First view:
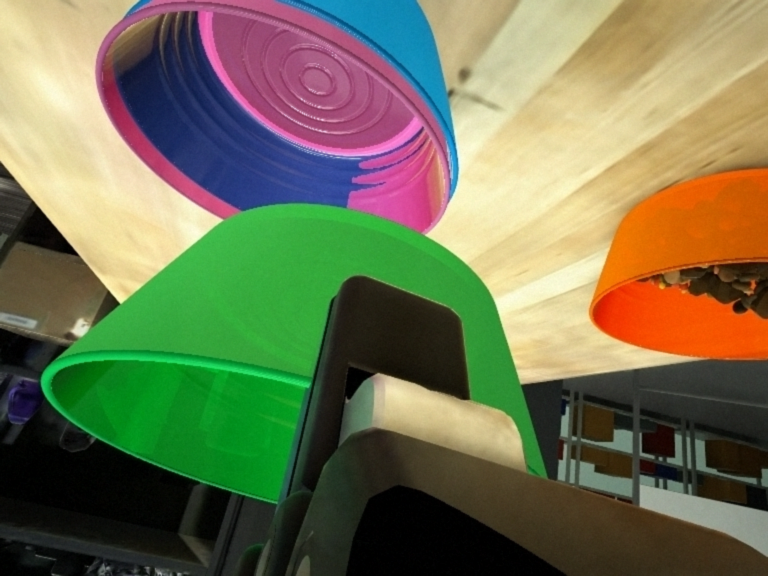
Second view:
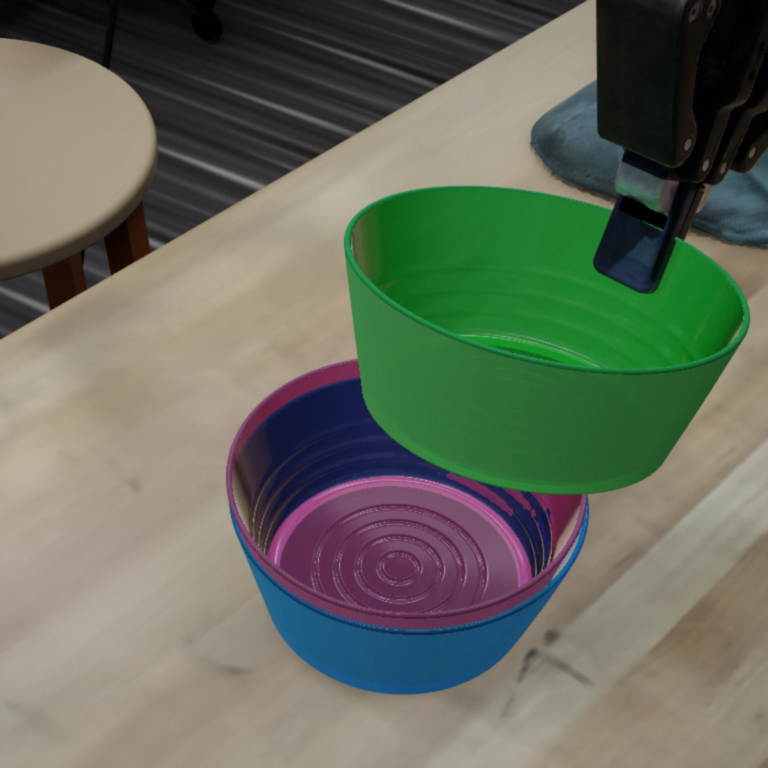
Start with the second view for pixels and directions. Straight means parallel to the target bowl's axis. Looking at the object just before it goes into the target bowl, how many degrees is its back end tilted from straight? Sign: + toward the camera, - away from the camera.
-14°

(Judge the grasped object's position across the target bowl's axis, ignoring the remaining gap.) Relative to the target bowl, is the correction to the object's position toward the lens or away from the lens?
Away from the lens

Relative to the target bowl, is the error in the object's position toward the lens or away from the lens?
Toward the lens

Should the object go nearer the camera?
No

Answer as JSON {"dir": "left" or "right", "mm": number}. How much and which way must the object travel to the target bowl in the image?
{"dir": "left", "mm": 31.8}

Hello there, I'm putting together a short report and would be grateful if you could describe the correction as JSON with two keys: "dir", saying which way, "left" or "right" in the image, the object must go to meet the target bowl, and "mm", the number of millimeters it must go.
{"dir": "left", "mm": 31.8}

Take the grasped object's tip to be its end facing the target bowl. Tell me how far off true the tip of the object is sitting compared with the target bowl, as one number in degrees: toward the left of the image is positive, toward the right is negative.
5°
